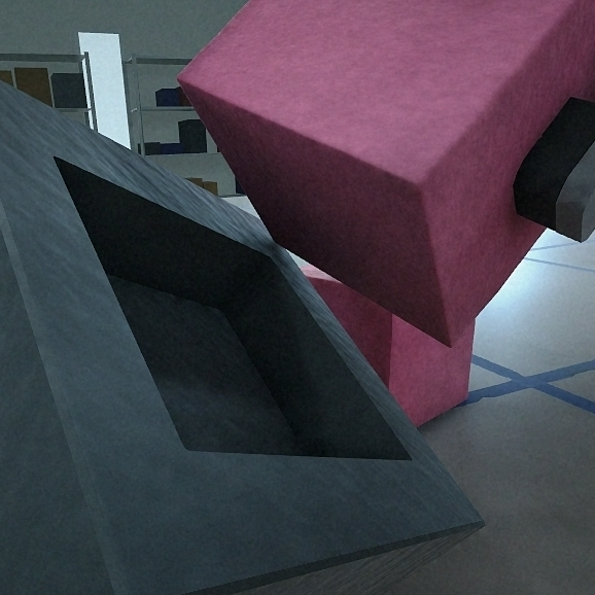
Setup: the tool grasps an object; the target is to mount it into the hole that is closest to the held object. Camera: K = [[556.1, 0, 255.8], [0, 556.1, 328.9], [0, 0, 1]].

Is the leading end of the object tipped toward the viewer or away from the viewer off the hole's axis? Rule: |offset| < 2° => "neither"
toward
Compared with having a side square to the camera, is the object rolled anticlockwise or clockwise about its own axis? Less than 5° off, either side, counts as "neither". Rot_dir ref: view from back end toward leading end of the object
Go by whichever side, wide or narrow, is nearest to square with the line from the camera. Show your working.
Across its leading end, its midline runs from (231, 175) to (440, 288)
Square to the camera, that would run from (216, 132) to (425, 314)
So it's rolled about 35° clockwise
Answer: clockwise
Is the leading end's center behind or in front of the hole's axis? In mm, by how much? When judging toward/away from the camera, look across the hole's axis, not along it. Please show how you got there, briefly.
Leading end at (322, 224), hole at (244, 317)
Gap along the axis ≈ 18.6 mm
Pushed straight in, it lands at (265, 285)
Its miss has a component of 37.0 px away from the viewer
Scale that way ≈ 1.63 px/mm
Offset = 37.0 / 1.63 = 22.7 mm
Answer: 22.7 mm behind
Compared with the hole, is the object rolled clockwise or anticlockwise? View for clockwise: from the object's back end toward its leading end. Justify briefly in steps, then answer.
Across its leading end, its midline runs from (231, 175) to (440, 288)
Matched to the hole, that would run from (234, 179) to (440, 284)
So it's rolled about 3° anticlockwise
Answer: anticlockwise
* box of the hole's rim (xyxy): [52, 154, 413, 460]
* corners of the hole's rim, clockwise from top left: (52, 154), (270, 256), (413, 460), (186, 457)
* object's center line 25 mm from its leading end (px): (395, 139)
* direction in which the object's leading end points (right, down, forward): [-0.64, 0.76, -0.11]
